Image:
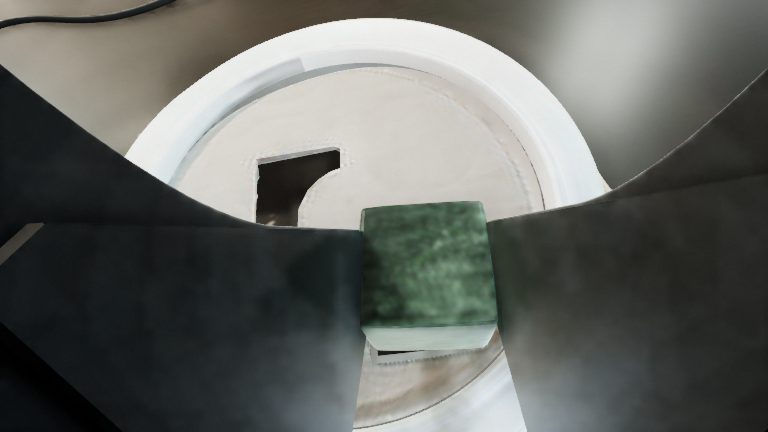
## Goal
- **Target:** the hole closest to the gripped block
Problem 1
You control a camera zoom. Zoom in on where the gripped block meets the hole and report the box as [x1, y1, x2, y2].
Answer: [260, 142, 550, 432]
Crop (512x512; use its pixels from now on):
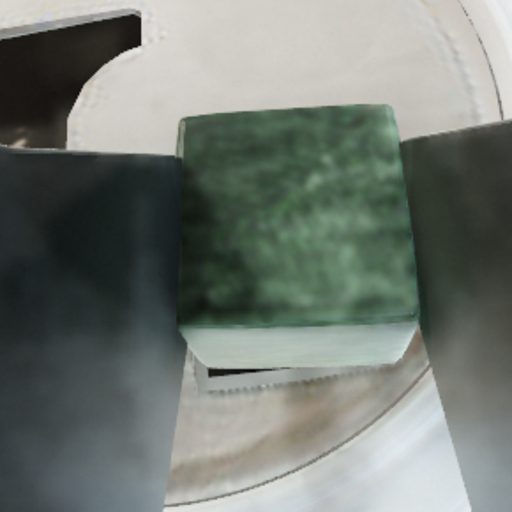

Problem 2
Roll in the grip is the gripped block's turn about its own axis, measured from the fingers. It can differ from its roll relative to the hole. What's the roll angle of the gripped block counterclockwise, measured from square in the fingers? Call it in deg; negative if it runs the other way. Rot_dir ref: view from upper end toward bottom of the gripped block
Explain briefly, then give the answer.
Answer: Across its bottom, its midline runs from (203, 277) to (390, 270)
Square in the fingers, that would run from (203, 278) to (390, 269)
So it's rolled about 1° clockwise
Answer: -1

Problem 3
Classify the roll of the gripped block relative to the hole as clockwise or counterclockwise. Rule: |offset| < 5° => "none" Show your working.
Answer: Across its bottom, its midline runs from (203, 277) to (390, 270)
Matched to the hole, that would run from (204, 289) to (388, 258)
So it's rolled about 8° clockwise
Answer: Clockwise

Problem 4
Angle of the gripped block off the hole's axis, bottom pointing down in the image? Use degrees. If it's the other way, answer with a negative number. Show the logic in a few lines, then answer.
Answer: Bottom at (295, 273)
20 mm back along its center line: (291, 232)
If it were straight, that would be at (293, 235)
The difference has a component of 3.3 px up in the image
At about 7.04 px/mm, that's 3.3 / 7.04 = 0.5 mm
Its upper end leans asin(0.5 / 20) = 1° that way, so its bottom points down in the image
Answer: 1

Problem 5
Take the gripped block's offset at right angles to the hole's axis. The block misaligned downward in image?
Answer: Yes

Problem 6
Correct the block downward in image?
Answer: No

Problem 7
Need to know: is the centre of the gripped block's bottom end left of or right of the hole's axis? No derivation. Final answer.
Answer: Right

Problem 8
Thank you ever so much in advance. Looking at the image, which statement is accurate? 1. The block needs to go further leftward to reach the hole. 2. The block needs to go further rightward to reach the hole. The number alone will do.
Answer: 1

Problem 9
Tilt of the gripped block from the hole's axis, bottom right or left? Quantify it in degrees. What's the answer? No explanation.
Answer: Right, 1°
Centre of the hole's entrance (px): (284, 282)
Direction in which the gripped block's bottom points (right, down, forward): [0.12, 0.45, 0.88]
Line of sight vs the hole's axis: 14°

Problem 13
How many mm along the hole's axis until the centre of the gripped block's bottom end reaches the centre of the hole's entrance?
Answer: Hard to tell from nearly end-on: about 4 to 19 mm. A side view would settle it.
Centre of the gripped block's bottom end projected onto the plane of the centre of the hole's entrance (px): (297, 298)
